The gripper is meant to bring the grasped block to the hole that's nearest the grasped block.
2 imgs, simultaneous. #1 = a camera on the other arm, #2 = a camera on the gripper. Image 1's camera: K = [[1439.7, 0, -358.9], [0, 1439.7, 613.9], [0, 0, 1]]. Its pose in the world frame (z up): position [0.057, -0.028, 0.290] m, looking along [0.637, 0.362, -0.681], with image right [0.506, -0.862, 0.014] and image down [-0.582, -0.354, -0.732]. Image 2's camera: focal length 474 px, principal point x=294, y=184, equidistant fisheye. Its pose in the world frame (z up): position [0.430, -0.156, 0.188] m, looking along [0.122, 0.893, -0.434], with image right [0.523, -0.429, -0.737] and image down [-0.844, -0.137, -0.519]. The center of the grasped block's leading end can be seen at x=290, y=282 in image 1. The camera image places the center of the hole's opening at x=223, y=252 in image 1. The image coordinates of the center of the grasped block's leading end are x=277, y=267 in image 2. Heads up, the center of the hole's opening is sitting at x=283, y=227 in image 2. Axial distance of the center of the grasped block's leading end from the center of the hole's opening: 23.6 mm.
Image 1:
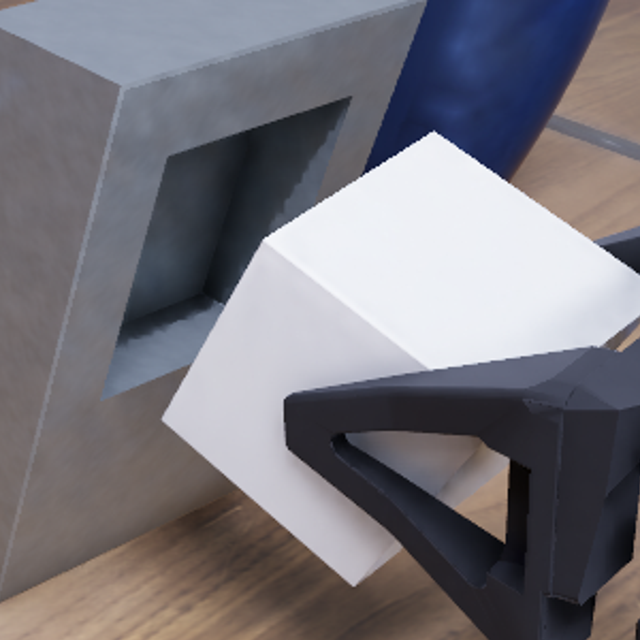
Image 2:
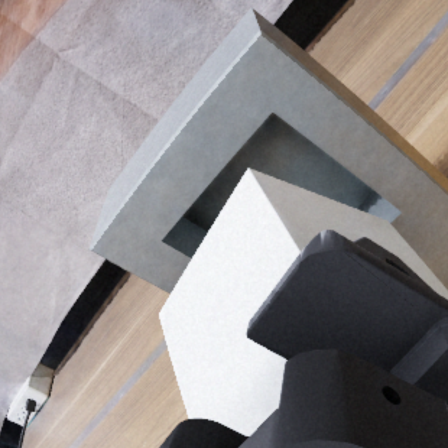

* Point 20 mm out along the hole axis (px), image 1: x=283, y=285
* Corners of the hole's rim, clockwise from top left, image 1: x=167, y=156, x=353, y=95, x=268, y=331, x=99, y=401
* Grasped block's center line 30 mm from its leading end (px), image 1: x=385, y=356
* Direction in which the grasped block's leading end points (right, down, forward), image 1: [-0.60, -0.70, 0.38]
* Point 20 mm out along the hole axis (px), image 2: x=290, y=259
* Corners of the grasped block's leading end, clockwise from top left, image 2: x=248, y=167, x=387, y=220, x=297, y=334, x=158, y=314
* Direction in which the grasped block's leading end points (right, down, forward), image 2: [-0.39, -0.54, 0.75]
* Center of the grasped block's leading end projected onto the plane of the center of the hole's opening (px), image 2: x=270, y=228
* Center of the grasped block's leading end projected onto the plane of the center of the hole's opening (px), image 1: x=217, y=242

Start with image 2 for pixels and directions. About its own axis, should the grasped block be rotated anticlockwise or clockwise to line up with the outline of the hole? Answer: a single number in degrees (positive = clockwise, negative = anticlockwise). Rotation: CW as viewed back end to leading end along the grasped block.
8

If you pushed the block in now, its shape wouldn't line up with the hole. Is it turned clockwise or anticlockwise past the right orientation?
It's turned anticlockwise past it.

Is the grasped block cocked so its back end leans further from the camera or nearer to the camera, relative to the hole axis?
Further

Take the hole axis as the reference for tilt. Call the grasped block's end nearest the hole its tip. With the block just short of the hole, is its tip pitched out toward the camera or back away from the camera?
Out toward the camera
